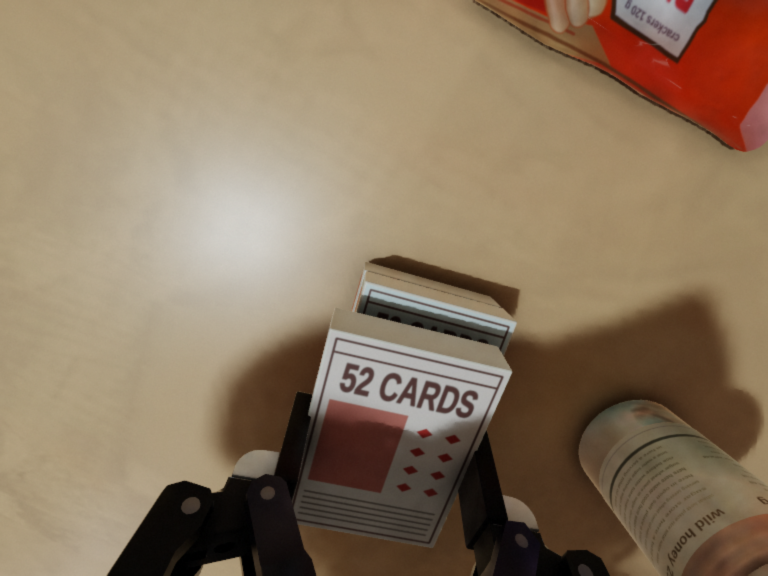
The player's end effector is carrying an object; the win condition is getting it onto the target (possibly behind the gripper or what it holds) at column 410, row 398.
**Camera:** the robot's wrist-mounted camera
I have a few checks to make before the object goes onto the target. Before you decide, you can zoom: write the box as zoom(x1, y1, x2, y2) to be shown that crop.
zoom(240, 156, 660, 576)
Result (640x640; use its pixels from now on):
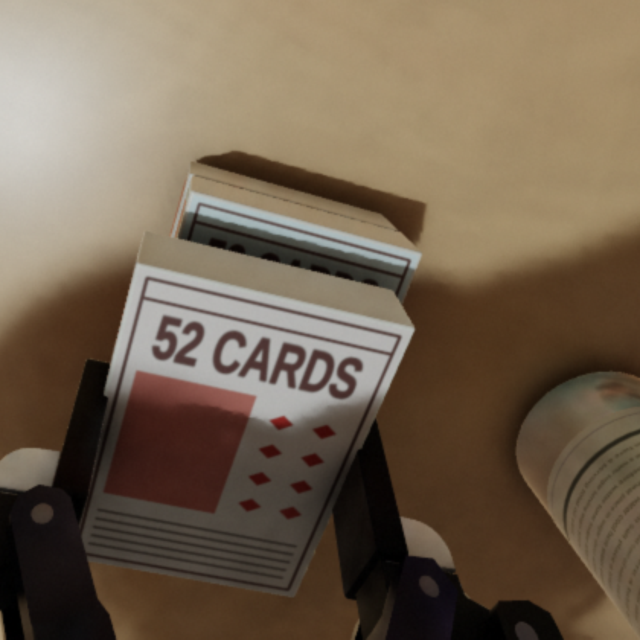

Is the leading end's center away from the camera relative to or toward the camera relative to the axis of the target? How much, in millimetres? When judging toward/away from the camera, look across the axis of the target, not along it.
away, 5.2 mm

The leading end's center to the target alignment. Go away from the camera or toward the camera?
toward

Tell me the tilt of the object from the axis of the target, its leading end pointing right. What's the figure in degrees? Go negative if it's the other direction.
1

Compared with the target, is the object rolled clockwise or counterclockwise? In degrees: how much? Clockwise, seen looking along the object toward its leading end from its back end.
counterclockwise, 1 deg

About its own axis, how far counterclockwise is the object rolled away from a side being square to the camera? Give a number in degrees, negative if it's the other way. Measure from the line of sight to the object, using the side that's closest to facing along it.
-17

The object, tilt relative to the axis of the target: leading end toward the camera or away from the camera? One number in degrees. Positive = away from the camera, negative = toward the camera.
-5

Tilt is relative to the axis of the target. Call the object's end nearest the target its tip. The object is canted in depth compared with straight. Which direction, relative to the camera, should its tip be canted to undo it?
Away from the camera

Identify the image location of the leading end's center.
[223, 403]

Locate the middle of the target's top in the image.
[259, 369]

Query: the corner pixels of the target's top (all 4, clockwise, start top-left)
[190, 188], [425, 252], [318, 521], [108, 475]

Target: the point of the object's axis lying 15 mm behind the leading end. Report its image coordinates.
[225, 442]

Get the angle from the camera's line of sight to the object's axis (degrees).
39 deg

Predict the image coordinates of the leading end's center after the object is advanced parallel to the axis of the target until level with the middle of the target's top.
[222, 389]

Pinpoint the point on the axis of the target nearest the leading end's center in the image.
[261, 381]

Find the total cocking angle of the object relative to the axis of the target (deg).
5 deg
